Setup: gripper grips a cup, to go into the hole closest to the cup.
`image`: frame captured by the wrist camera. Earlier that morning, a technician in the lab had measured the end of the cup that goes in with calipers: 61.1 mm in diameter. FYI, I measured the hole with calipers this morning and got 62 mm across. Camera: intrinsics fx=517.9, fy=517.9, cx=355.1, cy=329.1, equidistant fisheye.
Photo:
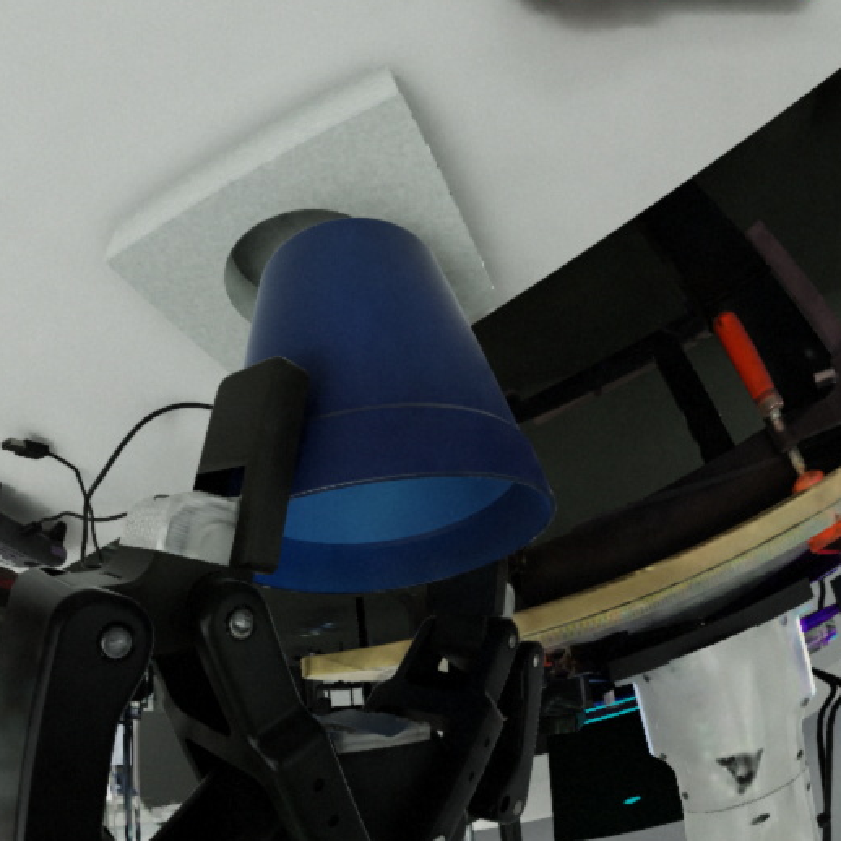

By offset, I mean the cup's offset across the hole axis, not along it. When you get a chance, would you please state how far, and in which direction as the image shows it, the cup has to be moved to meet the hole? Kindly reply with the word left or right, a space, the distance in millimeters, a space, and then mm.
left 12.9 mm

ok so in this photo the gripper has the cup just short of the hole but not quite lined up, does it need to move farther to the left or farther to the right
farther to the left

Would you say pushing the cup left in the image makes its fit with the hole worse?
No

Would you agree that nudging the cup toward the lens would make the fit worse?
Yes
